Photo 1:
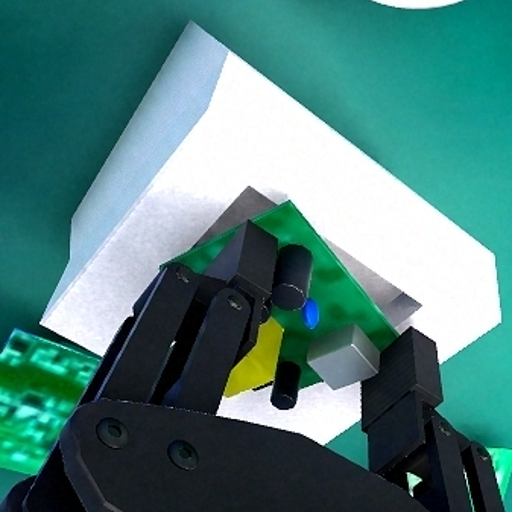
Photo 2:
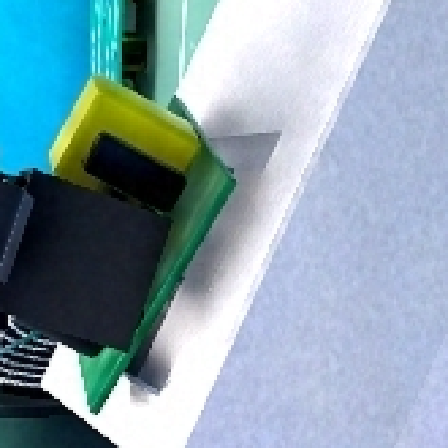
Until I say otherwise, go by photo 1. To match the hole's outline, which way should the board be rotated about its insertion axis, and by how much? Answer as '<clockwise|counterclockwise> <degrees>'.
counterclockwise 17

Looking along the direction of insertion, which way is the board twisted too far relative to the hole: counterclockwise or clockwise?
clockwise

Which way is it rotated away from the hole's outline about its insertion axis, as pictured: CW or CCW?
CW
